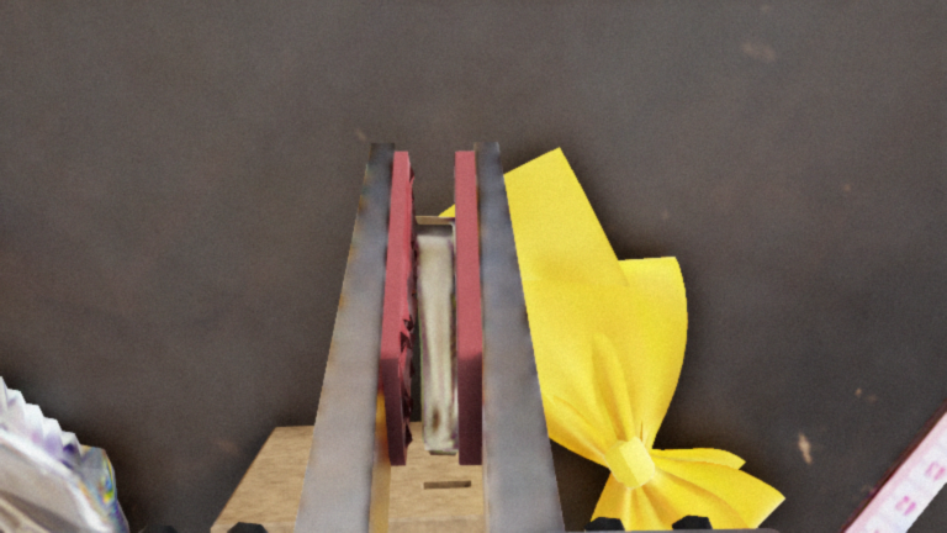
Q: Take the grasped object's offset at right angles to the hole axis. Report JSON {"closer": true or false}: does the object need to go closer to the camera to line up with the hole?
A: {"closer": false}
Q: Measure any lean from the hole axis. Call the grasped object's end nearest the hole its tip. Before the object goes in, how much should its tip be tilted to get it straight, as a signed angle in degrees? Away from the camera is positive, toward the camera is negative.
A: -18°
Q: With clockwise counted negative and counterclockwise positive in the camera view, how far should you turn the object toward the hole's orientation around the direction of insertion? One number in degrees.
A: +6°
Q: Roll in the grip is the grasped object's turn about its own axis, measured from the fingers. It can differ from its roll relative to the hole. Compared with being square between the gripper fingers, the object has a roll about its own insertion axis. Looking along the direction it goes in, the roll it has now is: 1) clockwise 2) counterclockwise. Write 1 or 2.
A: 1
